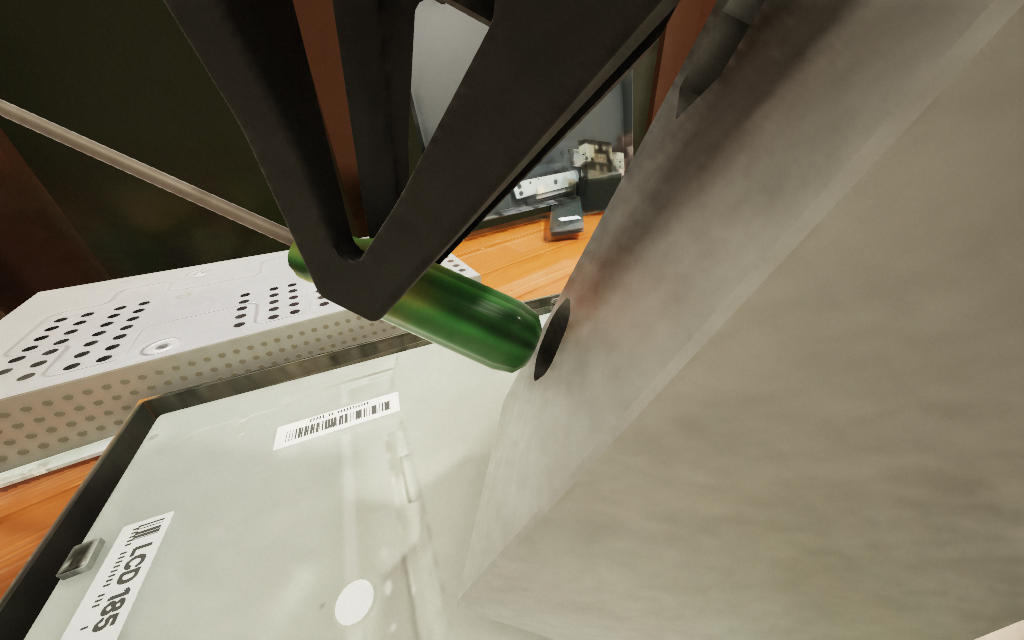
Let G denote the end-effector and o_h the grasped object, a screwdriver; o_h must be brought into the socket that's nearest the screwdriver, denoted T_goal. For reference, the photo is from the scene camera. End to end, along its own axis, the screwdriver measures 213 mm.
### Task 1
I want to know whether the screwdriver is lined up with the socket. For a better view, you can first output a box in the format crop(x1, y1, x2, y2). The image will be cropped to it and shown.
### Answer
crop(380, 270, 630, 520)
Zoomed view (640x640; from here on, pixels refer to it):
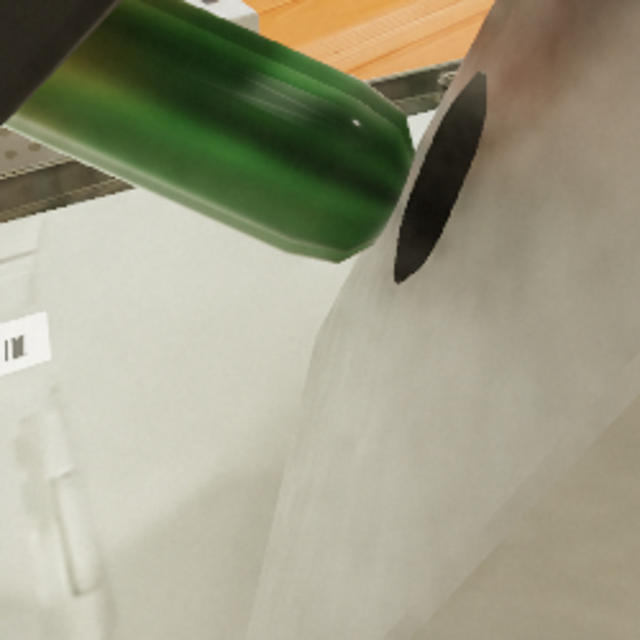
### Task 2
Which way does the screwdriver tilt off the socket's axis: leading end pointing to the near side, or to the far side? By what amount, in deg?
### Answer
Near side, 5 deg
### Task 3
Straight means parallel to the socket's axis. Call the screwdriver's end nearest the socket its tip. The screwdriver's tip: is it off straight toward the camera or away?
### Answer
Toward, by 5°.
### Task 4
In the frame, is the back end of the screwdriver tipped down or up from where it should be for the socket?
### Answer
up
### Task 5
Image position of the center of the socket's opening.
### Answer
(438, 176)
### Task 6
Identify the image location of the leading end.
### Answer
(399, 200)
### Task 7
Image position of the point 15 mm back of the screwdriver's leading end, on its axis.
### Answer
(259, 137)
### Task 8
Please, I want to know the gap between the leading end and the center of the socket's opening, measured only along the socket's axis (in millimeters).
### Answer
2 mm
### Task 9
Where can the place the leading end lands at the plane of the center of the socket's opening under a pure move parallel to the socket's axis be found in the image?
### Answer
(421, 209)
